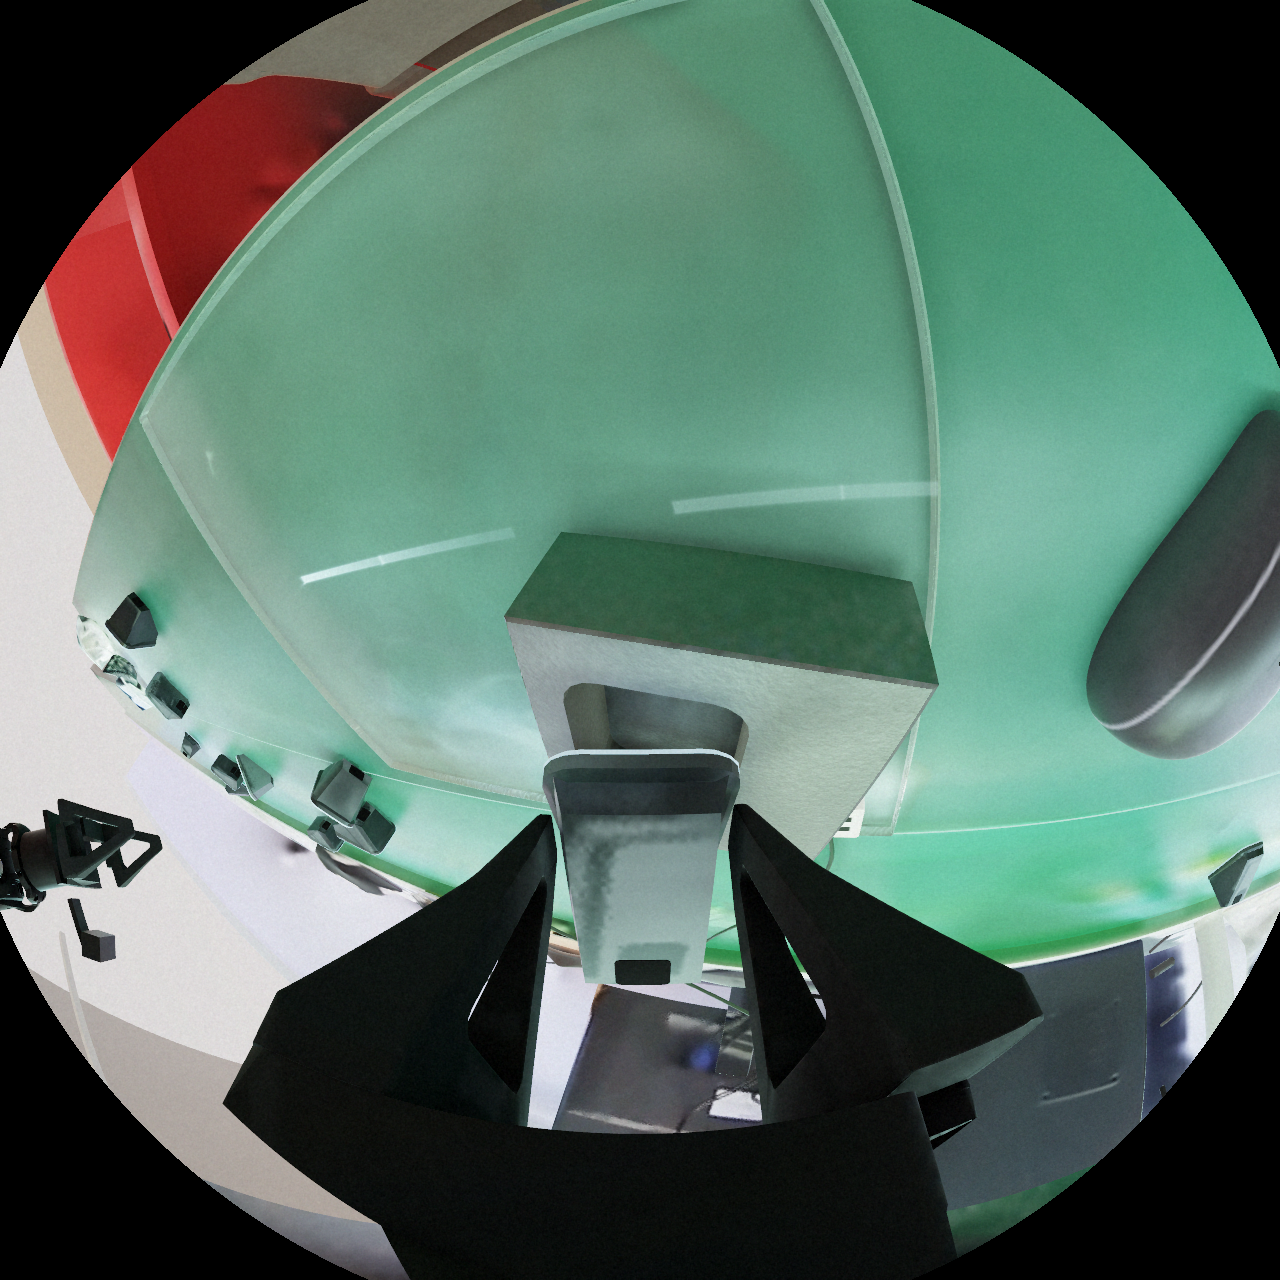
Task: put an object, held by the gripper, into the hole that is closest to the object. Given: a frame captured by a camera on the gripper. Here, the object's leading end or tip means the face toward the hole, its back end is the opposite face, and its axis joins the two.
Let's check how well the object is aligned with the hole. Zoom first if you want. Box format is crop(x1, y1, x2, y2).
crop(390, 510, 950, 1070)
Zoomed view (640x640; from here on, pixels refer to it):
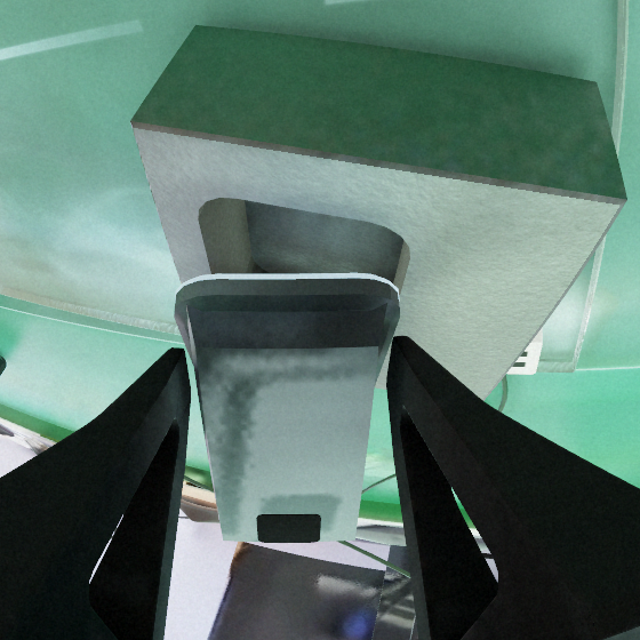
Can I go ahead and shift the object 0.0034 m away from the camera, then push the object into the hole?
No. That move goes the wrong way. Swing the object's back end 14° left, pivoting on its leading end. Move the object 0.0034 m toward the camera. Then push it straight in.
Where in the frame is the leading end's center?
(287, 348)
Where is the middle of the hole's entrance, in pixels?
(301, 301)
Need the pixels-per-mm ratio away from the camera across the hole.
2.0
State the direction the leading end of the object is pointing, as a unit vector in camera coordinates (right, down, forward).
[0.00, -0.71, 0.71]
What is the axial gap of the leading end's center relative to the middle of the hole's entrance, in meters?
0.0114 m
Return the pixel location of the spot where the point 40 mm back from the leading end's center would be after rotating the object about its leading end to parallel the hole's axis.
(240, 509)
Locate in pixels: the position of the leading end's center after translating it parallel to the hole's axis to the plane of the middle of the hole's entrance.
(299, 307)
